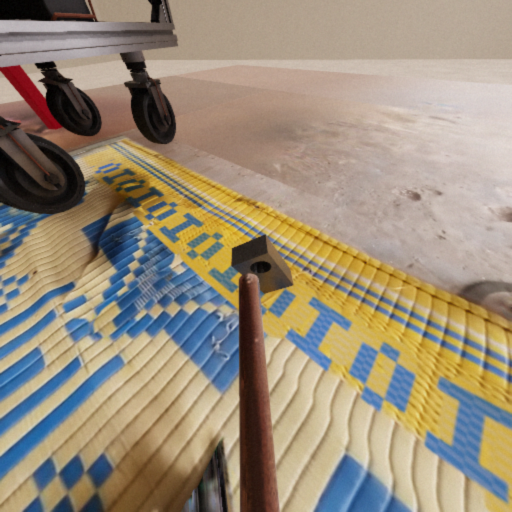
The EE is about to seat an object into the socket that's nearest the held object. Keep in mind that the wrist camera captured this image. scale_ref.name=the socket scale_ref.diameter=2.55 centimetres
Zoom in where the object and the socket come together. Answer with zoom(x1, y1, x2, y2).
zoom(160, 230, 300, 370)
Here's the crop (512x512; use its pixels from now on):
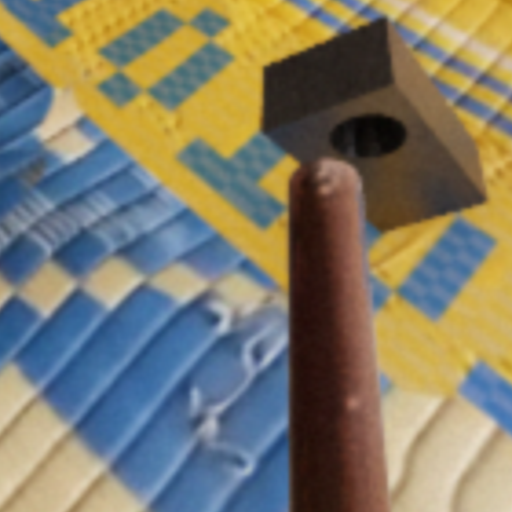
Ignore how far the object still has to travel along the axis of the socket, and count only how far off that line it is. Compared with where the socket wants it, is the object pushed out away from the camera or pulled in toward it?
Pulled in
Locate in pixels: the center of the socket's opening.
(368,137)
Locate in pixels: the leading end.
(324,178)
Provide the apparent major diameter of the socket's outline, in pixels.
78 px
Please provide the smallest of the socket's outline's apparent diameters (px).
43 px
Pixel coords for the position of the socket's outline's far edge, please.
(368,158)
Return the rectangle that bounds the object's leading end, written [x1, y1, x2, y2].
[288, 158, 359, 196]
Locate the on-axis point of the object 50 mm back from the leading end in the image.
(332,349)
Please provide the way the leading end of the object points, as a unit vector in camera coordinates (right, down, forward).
[-0.07, -0.77, 0.64]
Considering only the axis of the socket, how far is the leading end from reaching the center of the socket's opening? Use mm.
20.5 mm
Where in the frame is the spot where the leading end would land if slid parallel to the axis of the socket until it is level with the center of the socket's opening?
(321,122)
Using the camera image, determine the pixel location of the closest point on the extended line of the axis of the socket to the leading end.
(373,192)
